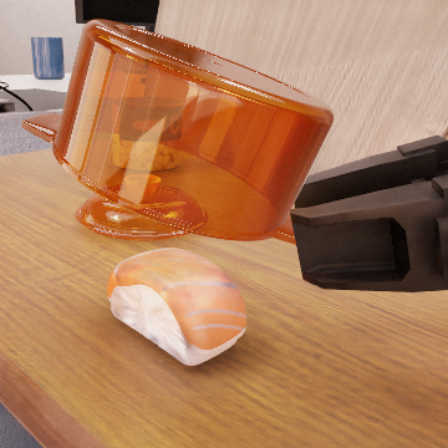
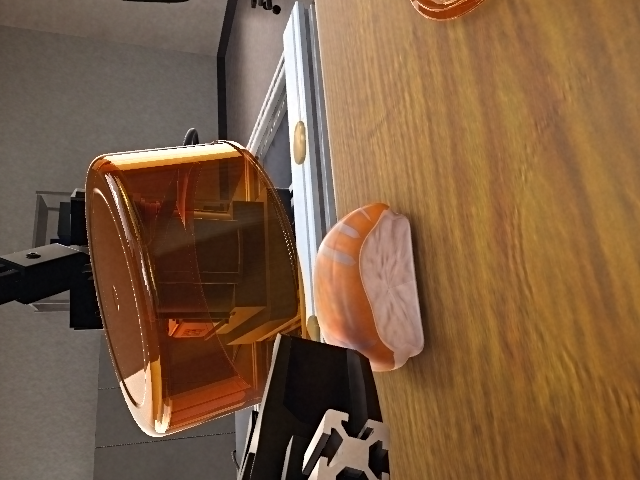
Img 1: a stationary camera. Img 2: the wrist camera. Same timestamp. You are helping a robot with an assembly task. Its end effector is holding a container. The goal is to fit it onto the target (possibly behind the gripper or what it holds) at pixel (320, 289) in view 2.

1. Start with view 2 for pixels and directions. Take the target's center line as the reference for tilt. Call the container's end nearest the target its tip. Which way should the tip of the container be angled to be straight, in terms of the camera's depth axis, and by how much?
Toward the camera, 13°

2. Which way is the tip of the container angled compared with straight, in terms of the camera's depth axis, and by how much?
Away from the camera, 13°

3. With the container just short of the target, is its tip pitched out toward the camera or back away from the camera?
Back away from the camera

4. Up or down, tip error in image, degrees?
Up 12°

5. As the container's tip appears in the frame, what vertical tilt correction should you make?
Tip tilted down

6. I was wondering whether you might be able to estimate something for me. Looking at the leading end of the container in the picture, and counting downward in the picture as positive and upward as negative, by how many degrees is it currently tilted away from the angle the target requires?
-12°

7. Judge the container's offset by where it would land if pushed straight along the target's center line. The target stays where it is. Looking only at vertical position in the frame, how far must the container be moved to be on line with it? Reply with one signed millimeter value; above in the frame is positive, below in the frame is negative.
-6 mm

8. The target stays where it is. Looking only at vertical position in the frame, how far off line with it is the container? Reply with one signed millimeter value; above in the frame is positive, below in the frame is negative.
+6 mm
